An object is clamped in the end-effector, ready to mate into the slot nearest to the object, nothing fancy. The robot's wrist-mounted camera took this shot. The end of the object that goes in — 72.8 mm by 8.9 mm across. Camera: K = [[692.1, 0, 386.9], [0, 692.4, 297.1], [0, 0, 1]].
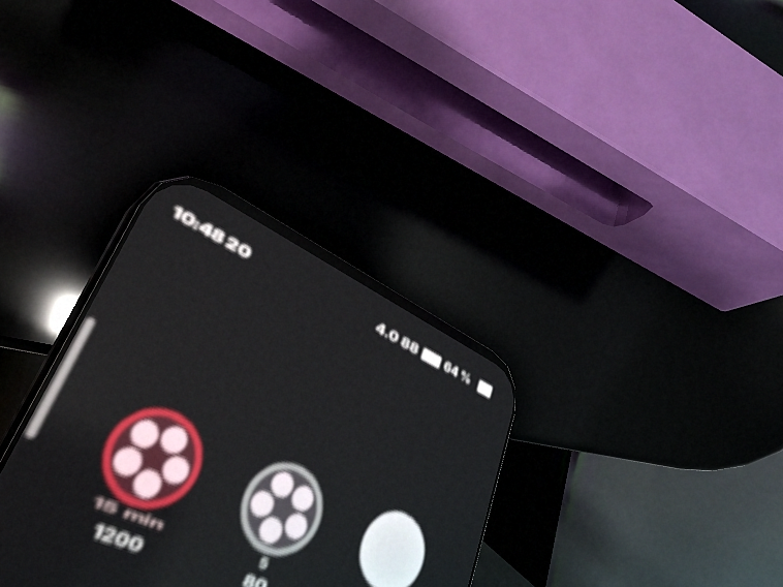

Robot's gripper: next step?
Roll the object 12° anticlockwise, as seen from its back end. Shift the object 25.6 mm toward the viewer. Then slide it straight in.
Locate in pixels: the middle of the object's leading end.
(361, 277)
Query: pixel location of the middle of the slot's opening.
(430, 100)
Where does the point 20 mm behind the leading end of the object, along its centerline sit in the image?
(319, 389)
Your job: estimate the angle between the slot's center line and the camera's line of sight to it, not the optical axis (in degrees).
51
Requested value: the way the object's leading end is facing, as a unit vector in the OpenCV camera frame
[0.31, -0.87, 0.38]
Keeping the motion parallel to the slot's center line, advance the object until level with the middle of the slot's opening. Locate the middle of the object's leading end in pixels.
(394, 189)
